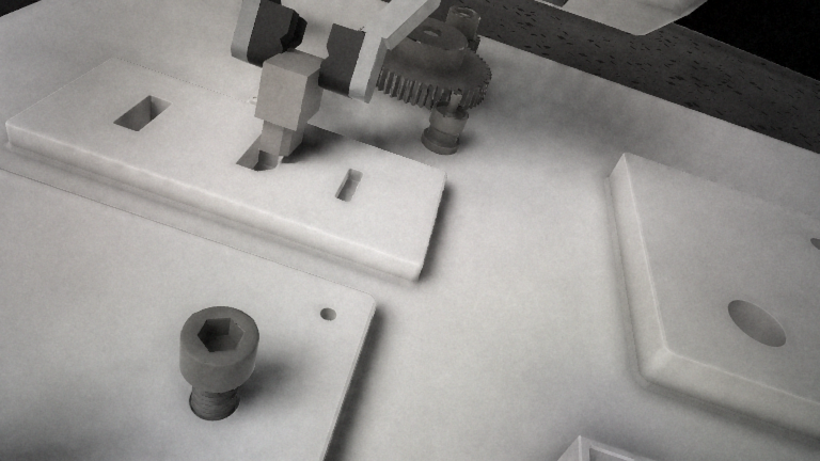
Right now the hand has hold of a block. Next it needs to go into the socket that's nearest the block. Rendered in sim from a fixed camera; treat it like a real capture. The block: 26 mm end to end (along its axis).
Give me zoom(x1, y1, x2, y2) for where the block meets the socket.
zoom(180, 40, 370, 230)
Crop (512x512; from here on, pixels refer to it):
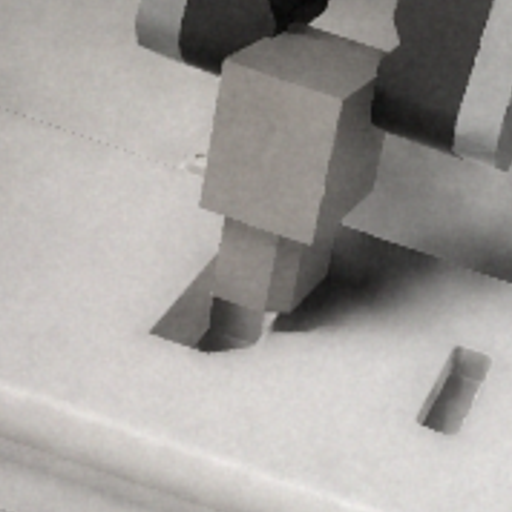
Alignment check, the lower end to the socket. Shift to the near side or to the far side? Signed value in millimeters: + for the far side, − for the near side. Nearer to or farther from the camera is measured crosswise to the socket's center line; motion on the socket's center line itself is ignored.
-2.7
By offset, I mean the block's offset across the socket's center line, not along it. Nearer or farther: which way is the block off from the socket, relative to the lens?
Farther
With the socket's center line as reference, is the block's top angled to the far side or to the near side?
Far side
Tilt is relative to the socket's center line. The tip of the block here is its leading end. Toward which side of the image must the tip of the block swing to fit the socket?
Right
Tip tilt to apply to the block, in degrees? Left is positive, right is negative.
-2°
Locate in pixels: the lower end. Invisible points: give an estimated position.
(273, 282)
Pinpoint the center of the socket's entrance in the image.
(227, 305)
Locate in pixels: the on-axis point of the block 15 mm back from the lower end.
(298, 156)
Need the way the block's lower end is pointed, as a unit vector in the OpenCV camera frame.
[-0.28, 0.83, 0.48]
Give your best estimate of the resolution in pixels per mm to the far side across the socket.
5.1
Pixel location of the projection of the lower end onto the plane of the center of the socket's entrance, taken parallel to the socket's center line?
(271, 298)
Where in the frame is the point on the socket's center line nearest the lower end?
(229, 288)
